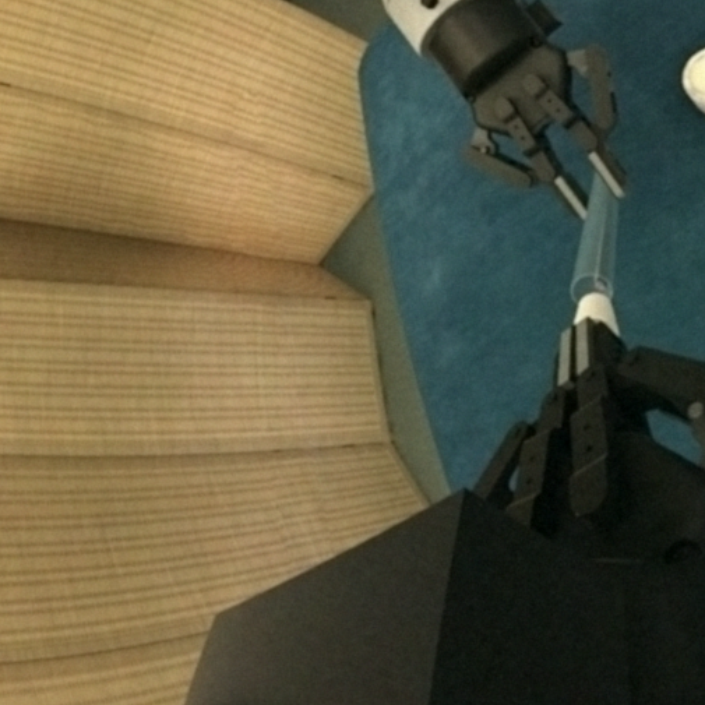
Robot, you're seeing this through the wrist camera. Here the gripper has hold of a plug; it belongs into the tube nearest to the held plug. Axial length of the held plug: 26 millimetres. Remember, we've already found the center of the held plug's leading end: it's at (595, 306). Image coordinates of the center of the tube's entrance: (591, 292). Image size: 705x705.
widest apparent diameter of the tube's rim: 37 px
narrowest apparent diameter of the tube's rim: 32 px
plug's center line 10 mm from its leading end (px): (595, 317)
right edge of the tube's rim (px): (610, 294)
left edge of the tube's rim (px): (572, 289)
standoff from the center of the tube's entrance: 12.6 mm
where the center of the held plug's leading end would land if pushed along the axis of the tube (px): (597, 292)
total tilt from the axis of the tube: 4°
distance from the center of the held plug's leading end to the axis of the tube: 2.7 mm
